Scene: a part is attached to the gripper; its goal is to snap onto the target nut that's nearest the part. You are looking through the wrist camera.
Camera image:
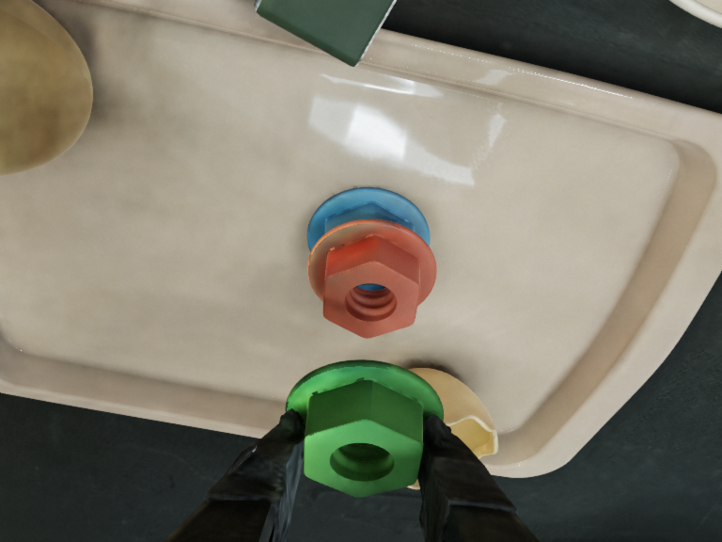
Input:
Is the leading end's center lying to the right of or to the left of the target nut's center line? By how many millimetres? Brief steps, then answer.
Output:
Leading end at (364, 411), target nut at (370, 303)
Gap along the axis ≈ 32.3 mm
Pushed straight on, it lands at (369, 309)
Its miss has a component of 1.1 px left
Scale that way ≈ 3.95 px/mm
Offset = 1.1 / 3.95 = 0.3 mm
Answer: left, 0.3 mm
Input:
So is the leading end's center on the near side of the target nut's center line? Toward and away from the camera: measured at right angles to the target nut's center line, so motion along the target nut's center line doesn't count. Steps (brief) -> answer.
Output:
Leading end at (364, 411), target nut at (370, 303)
Gap along the axis ≈ 32.3 mm
Pushed straight on, it lands at (369, 309)
Its miss has a component of 6.1 px to the far side
Scale that way ≈ 2.88 px/mm
Offset = 6.1 / 2.88 = 2.1 mm
Answer: no
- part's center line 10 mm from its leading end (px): (362, 449)
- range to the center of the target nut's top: 17.4 cm
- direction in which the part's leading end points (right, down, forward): [0.04, -0.64, 0.77]
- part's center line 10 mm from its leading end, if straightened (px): (362, 449)
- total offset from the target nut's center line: 2.1 mm
